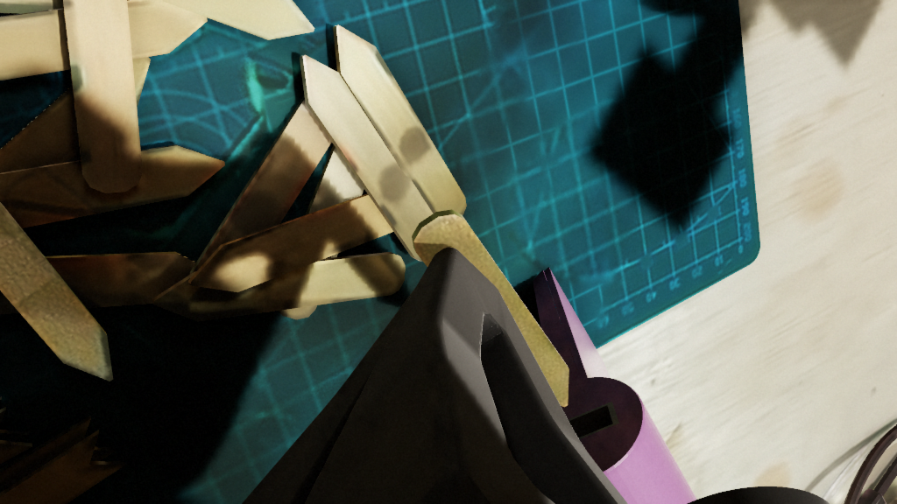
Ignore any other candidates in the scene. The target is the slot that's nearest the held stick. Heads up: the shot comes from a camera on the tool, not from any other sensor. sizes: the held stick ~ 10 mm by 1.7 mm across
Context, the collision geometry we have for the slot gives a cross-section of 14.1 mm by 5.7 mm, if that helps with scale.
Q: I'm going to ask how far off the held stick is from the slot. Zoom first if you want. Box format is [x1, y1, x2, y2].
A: [490, 330, 660, 500]
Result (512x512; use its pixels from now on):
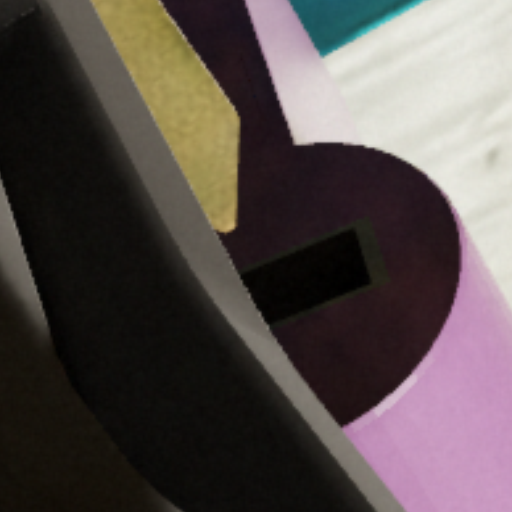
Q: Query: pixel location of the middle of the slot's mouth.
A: [274, 291]
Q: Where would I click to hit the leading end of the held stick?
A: [226, 221]
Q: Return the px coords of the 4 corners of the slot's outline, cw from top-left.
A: [180, 299], [354, 227], [371, 283], [192, 356]
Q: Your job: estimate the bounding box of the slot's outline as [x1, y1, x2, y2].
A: [180, 227, 371, 356]
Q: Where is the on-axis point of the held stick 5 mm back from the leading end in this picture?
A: [196, 182]
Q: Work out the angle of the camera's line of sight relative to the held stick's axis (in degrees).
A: 40.9 degrees
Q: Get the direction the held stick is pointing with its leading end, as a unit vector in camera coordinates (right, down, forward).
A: [0.49, 0.66, 0.57]
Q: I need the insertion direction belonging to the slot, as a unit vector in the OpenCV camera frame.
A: [0.48, 0.74, 0.47]
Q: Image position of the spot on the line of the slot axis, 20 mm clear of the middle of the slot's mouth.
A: [158, 109]
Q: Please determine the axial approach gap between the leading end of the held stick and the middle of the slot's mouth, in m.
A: 0.0100 m
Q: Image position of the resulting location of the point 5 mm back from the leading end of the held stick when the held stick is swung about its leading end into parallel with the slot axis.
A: [196, 175]
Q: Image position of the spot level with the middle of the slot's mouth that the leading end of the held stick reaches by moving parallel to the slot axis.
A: [282, 310]
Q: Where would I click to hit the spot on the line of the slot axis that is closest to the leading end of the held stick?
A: [217, 203]
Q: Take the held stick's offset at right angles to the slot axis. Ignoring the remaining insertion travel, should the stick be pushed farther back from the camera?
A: Yes.
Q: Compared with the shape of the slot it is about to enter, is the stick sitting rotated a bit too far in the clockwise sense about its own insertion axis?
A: No
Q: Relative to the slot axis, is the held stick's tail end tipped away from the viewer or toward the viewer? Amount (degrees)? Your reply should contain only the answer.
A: Toward, 6.7 degrees
